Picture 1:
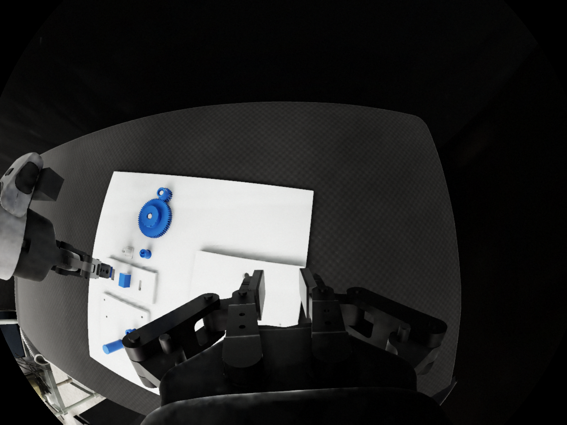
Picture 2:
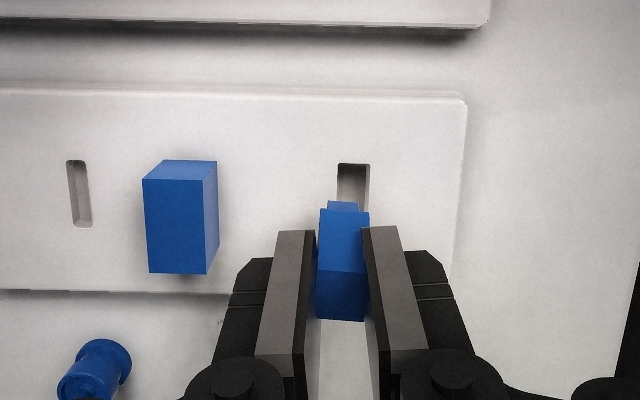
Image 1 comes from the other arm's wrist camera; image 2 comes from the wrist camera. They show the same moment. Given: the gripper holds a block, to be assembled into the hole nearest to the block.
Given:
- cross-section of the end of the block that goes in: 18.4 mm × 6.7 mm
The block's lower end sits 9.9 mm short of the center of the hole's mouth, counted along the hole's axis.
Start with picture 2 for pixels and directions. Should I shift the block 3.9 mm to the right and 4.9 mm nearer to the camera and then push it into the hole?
No. Turn the block 4° anticlockwise, as seen from its tail end. Then make that move, and guide it straight in.

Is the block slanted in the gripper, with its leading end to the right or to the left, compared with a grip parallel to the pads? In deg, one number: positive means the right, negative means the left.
0
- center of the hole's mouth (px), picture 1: (112, 274)
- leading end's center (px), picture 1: (110, 271)
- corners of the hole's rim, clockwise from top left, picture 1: (112, 268), (114, 269), (113, 280), (111, 279)
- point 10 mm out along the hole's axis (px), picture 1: (109, 274)
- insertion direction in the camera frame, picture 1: [-0.02, 0.26, 0.97]
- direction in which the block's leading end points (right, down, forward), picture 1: [-0.03, 0.25, 0.97]
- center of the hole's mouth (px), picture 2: (352, 203)
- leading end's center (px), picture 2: (339, 240)
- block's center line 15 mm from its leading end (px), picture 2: (340, 270)
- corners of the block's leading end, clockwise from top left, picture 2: (327, 200), (358, 202), (350, 279), (320, 277)
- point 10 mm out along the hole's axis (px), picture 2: (354, 218)
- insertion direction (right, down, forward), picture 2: [0.01, -0.32, 0.95]
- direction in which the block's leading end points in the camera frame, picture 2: [0.02, -0.31, 0.95]
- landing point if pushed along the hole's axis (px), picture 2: (338, 224)
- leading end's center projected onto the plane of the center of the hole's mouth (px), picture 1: (114, 271)
